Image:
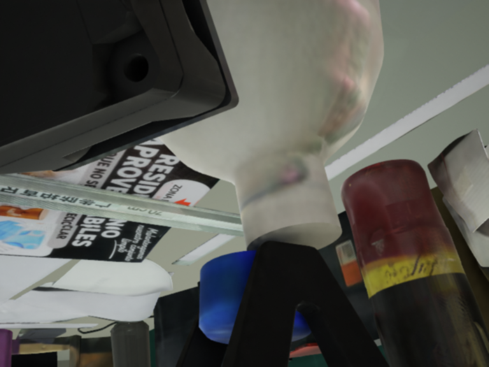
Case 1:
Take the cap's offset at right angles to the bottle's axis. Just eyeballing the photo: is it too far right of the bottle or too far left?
It's too far left.
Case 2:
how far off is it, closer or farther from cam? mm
farther, 4.1 mm
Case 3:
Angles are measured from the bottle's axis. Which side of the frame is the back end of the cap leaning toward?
Left
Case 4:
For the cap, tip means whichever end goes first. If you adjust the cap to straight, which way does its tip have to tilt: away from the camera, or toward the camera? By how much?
Toward the camera, 6 degrees
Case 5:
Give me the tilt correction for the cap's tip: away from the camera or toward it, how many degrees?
Toward the camera, 6°
